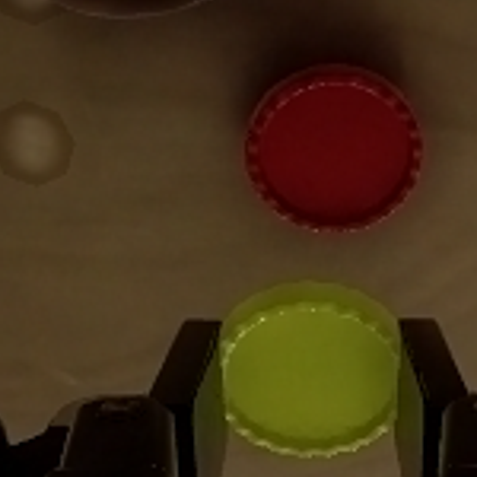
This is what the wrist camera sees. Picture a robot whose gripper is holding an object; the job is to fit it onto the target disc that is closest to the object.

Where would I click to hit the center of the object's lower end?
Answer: [310, 361]
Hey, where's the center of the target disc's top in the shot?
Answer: [335, 156]
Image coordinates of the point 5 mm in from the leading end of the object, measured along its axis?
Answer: [310, 381]
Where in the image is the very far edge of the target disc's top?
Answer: [335, 234]
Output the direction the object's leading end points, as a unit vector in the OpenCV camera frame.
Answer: [-0.03, -0.46, 0.89]
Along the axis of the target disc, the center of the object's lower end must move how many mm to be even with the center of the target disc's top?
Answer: 32.5 mm
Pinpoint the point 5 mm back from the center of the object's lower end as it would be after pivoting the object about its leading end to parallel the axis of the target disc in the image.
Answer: [310, 380]
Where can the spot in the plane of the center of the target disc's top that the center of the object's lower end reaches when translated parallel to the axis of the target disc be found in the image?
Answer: [311, 258]
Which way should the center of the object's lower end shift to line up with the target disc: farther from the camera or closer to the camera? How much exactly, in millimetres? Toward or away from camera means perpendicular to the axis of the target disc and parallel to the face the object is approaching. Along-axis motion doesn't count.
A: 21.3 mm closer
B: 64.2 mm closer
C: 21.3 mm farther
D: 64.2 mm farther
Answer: A
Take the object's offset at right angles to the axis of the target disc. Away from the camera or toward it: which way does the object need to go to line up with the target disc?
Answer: toward
